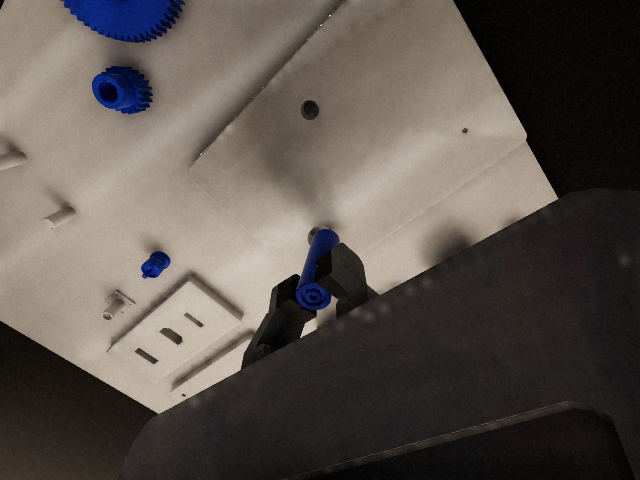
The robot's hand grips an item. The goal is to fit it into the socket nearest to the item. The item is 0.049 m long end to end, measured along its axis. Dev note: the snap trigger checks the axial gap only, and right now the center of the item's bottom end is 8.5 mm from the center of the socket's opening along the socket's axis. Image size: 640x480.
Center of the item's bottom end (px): (326, 240)
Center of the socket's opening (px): (321, 238)
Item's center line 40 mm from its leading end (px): (316, 284)
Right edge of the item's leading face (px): (340, 242)
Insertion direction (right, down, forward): [0.05, -0.47, 0.88]
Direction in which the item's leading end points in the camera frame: [0.14, -0.51, 0.85]
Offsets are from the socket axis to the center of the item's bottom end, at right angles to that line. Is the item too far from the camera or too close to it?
Too close to the camera, by 3.4 mm.
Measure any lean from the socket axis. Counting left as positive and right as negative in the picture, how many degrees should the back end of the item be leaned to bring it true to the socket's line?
-5°
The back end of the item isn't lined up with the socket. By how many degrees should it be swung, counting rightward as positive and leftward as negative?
+5°
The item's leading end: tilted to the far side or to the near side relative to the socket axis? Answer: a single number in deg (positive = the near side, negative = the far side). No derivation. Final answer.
3
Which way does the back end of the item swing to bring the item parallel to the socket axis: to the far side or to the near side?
Near side
